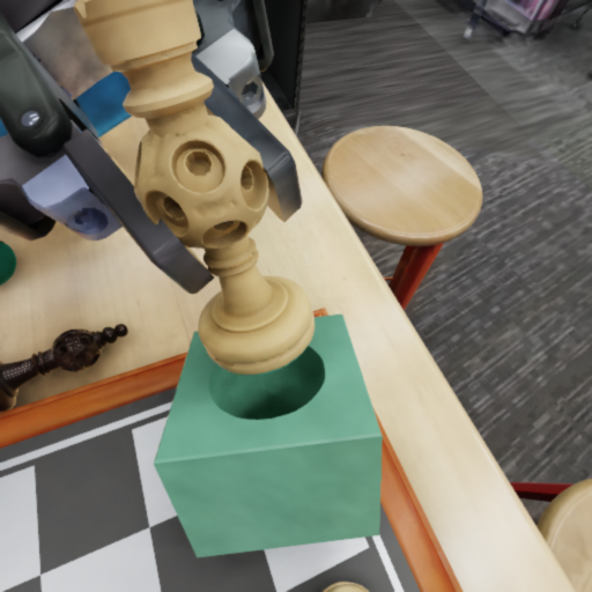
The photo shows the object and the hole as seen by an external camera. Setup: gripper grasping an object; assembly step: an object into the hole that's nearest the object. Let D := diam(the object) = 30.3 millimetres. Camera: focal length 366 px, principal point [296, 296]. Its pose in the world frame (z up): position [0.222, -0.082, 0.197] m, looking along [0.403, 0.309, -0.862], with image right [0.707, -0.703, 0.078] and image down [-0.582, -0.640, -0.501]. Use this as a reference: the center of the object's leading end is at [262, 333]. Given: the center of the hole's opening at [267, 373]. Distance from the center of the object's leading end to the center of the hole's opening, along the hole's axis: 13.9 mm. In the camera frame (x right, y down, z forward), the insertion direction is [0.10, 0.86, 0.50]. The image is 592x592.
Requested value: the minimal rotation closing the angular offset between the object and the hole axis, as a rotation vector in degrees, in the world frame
[-4, 10, -5]

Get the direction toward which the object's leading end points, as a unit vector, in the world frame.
[-0.04, -0.42, -0.91]

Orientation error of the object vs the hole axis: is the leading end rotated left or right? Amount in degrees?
Right, 8°

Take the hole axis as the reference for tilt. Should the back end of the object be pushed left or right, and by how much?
Right, 8°

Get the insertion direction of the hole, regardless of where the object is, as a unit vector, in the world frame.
[-0.23, -0.47, -0.85]

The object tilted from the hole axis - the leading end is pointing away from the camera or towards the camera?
Away

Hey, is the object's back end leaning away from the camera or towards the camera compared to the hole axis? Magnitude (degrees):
Towards, 9°

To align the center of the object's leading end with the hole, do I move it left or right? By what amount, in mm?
Left, 1 mm

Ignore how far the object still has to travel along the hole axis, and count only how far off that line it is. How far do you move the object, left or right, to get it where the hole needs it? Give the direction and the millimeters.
1 mm left

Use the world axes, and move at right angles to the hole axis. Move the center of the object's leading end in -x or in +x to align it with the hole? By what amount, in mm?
-x, 1 mm

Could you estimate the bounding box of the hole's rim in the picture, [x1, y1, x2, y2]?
[209, 338, 325, 419]

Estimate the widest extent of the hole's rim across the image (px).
118 px

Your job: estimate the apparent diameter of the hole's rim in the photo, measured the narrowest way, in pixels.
78 px

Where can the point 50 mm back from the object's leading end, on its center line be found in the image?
[194, 153]

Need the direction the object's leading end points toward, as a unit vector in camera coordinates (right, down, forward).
[0.20, 0.75, 0.64]

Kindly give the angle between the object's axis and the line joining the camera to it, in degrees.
46°

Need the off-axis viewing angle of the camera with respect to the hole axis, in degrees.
49°

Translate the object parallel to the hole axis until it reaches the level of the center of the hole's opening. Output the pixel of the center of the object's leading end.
[269, 371]
